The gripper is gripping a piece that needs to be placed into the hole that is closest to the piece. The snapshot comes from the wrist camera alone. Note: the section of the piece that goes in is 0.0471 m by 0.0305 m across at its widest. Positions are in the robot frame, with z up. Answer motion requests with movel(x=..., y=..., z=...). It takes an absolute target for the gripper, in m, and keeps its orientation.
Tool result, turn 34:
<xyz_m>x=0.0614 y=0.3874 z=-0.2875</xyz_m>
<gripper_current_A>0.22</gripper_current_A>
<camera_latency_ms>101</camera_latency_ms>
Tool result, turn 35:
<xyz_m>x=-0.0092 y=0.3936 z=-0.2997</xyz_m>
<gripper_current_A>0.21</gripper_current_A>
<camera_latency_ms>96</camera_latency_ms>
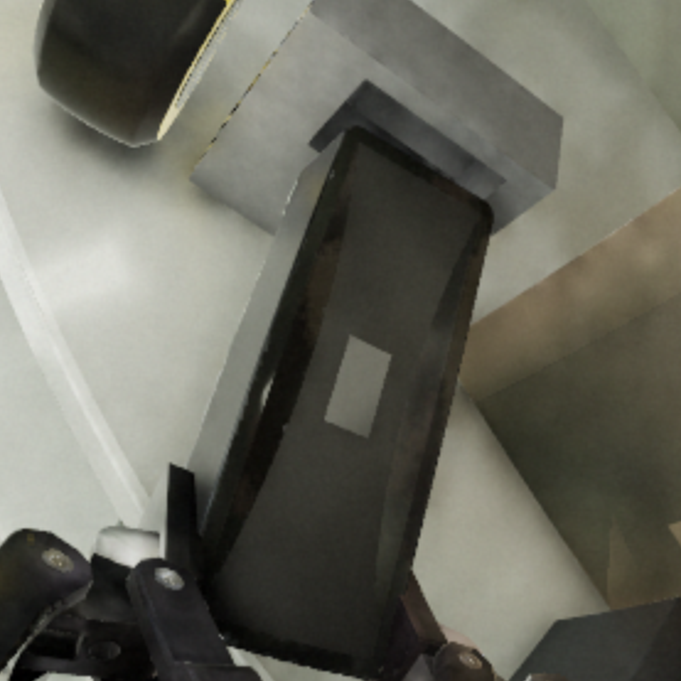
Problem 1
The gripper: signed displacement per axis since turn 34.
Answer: x=-0.0706 y=0.0062 z=-0.0122
